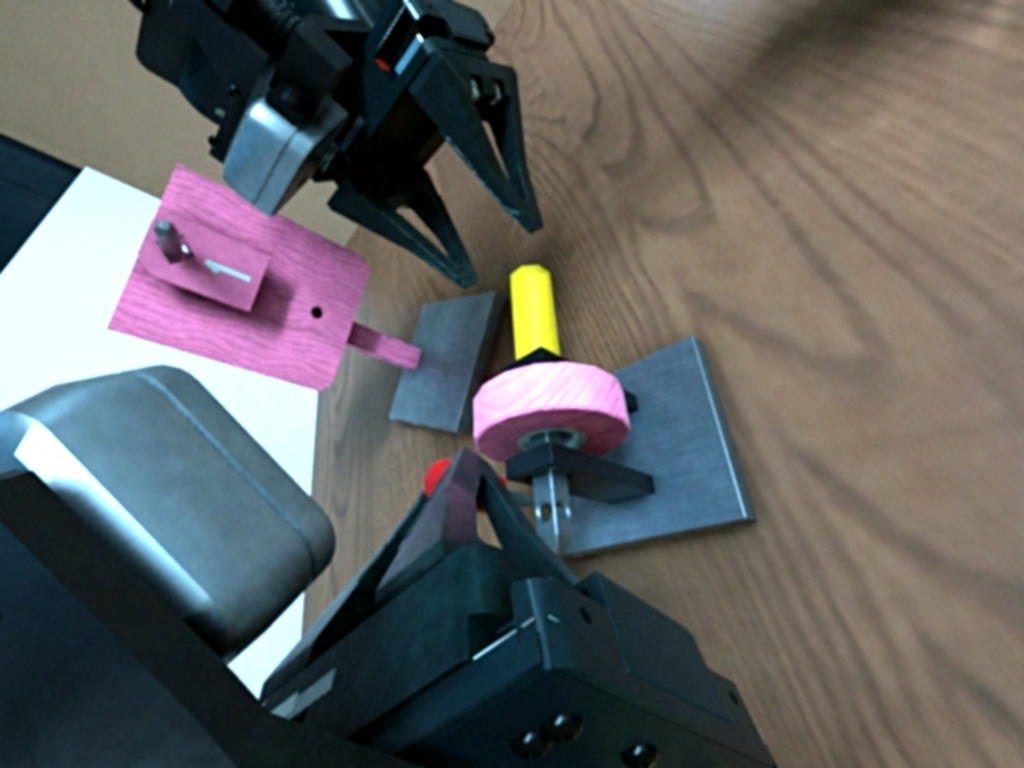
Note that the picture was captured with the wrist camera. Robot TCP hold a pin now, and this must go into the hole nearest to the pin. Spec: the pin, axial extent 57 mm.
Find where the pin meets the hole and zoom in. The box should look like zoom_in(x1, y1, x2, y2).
zoom_in(490, 460, 590, 560)
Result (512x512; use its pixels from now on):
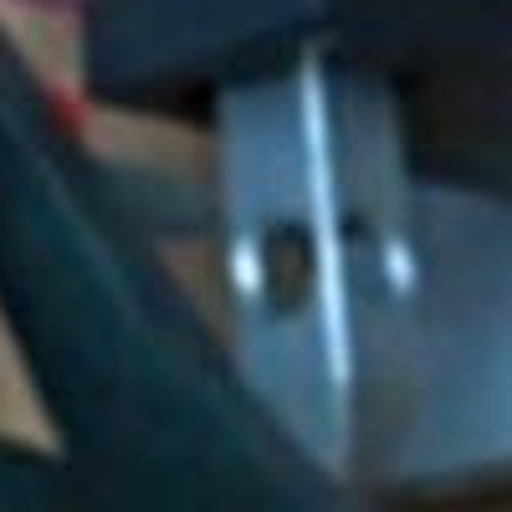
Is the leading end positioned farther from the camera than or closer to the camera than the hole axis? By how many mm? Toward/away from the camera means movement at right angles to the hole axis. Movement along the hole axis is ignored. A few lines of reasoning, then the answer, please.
Leading end at (214, 217), hole at (278, 264)
Gap along the axis ≈ 2.3 mm
Pushed straight in, it lands at (233, 221)
Its miss has a component of 52.1 px farther from the camera
Scale that way ≈ 8.69 px/mm
Offset = 52.1 / 8.69 = 6.0 mm
Answer: farther, 6.0 mm
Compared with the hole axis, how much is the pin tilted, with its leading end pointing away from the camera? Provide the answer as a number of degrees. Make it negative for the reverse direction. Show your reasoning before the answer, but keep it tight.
If it were straight, the pin would be seen about 45° from end-on
It's seen about 35° from end-on
Its back end leans 45 - 35 = 10° closer to the camera, so its leading end points farther from the camera
Answer: 10
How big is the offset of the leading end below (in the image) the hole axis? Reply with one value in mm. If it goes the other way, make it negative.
-2.7
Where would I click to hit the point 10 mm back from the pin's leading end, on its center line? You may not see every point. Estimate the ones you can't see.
(146, 202)
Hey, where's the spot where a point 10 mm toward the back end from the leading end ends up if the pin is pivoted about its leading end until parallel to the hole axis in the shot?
(129, 200)
